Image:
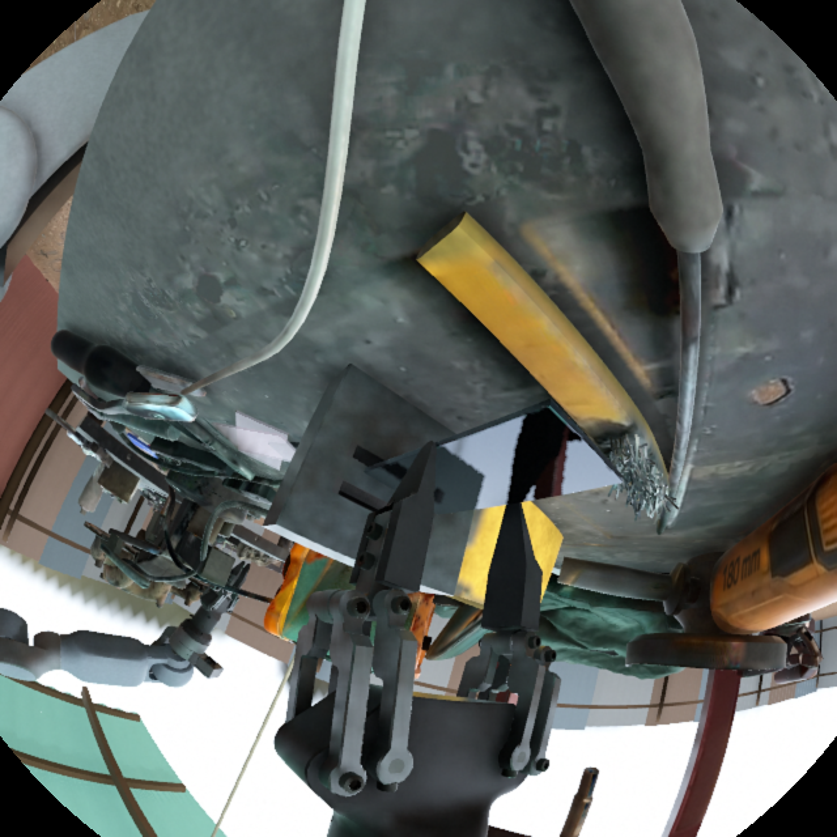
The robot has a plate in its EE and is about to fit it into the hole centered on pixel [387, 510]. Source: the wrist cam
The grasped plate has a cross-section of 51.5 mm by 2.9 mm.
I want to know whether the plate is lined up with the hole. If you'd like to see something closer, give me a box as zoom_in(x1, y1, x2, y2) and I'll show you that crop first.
zoom_in(210, 290, 670, 750)
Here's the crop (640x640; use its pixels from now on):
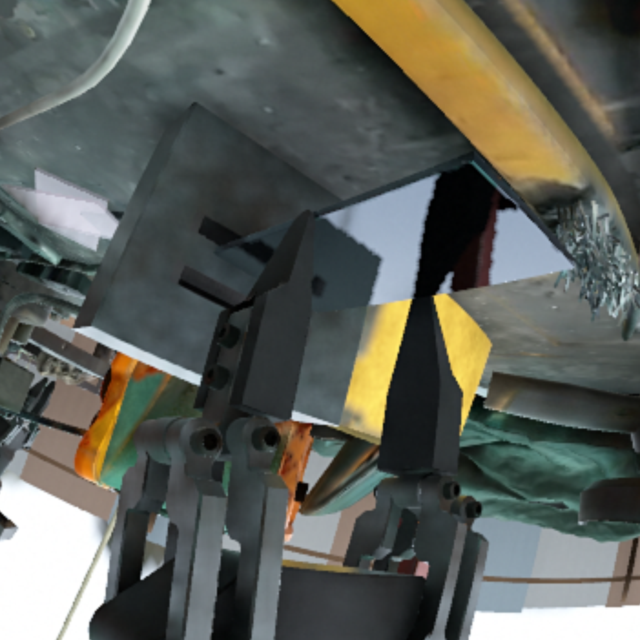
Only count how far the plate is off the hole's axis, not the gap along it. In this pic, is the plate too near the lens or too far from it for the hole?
Too far
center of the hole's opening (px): [246, 306]
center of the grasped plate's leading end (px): [268, 282]
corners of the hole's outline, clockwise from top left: [185, 264], [305, 325], [300, 343], [177, 283]
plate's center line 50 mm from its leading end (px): [360, 261]
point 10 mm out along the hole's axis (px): [260, 304]
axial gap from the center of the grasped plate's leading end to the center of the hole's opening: 0.0005 m
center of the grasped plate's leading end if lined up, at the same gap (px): [246, 306]
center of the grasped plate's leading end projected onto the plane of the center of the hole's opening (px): [267, 282]
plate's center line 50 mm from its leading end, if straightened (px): [358, 259]
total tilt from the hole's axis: 1°
